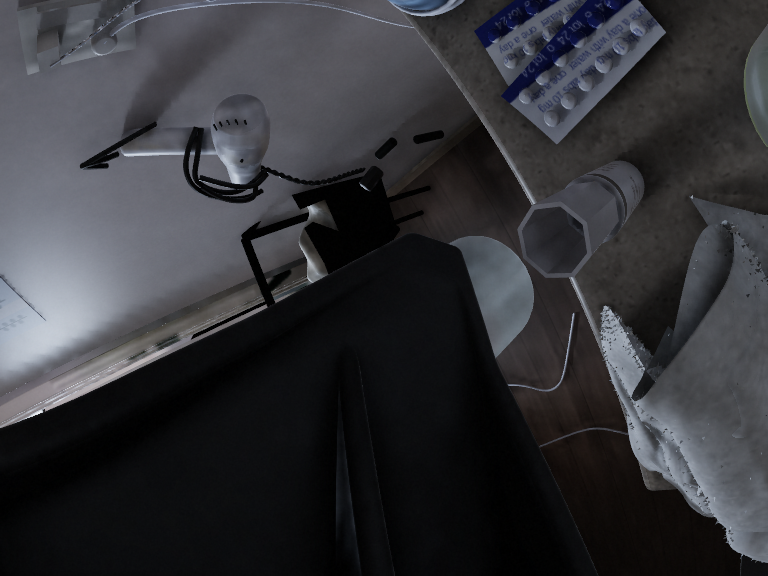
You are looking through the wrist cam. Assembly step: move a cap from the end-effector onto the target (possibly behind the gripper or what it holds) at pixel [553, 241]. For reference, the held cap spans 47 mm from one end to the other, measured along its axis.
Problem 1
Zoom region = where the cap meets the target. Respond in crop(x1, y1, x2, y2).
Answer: crop(390, 130, 650, 390)
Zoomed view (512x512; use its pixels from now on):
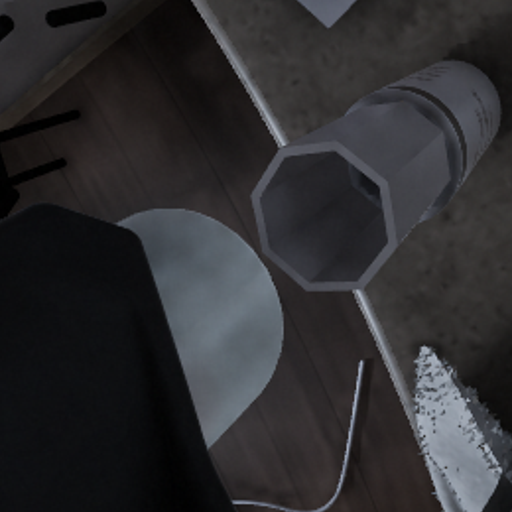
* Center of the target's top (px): [322, 218]
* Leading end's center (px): [189, 309]
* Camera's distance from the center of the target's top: 11.5 cm
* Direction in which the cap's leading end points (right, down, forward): [0.68, -0.36, 0.64]
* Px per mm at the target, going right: 6.3
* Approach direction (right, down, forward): [0.69, -0.37, 0.62]
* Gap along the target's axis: 23 mm
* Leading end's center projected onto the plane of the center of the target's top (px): [260, 256]

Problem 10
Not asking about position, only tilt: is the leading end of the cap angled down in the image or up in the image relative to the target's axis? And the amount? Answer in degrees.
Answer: Down, 1 degree

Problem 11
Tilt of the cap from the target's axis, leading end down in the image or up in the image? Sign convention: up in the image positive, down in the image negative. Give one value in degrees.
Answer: -1

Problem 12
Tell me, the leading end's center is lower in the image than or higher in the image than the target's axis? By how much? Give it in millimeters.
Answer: Lower, 10 mm

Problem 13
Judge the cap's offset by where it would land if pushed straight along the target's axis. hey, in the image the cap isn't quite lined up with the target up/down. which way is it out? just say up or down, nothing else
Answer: down

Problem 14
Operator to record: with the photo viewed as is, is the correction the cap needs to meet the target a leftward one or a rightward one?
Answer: Rightward

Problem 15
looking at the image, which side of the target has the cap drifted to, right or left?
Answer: left

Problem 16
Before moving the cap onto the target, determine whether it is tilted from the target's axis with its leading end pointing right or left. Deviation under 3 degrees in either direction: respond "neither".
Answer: neither
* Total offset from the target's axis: 13 mm
